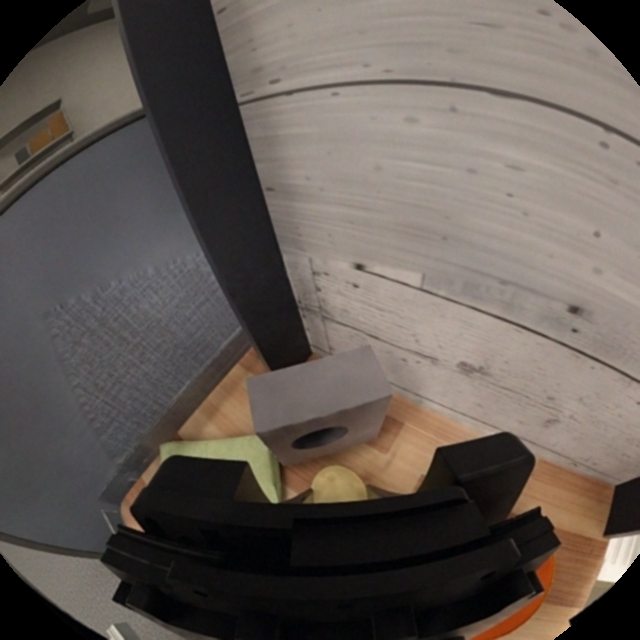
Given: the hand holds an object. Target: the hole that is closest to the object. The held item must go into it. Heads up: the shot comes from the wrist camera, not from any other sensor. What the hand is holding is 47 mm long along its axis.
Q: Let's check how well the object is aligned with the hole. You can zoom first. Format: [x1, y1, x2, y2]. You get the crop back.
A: [240, 410, 360, 530]
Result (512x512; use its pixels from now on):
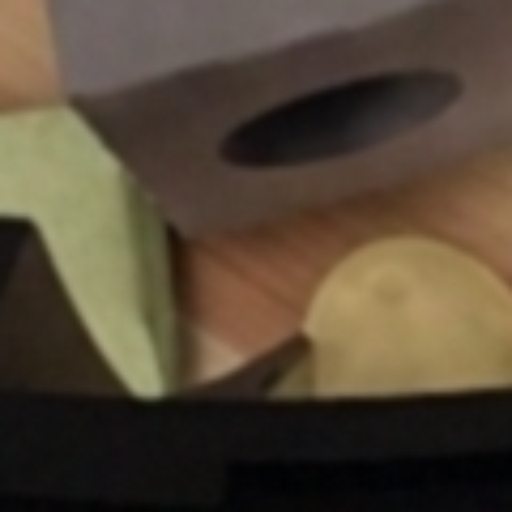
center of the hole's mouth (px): (342,123)
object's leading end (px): (377,241)
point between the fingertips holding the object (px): (418,350)
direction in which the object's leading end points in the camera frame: [-0.29, -0.77, 0.57]
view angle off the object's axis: 85°
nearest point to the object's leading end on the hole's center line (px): (378,237)
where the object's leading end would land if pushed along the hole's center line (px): (341,129)

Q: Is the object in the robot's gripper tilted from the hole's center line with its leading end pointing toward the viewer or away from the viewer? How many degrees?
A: toward, 6°
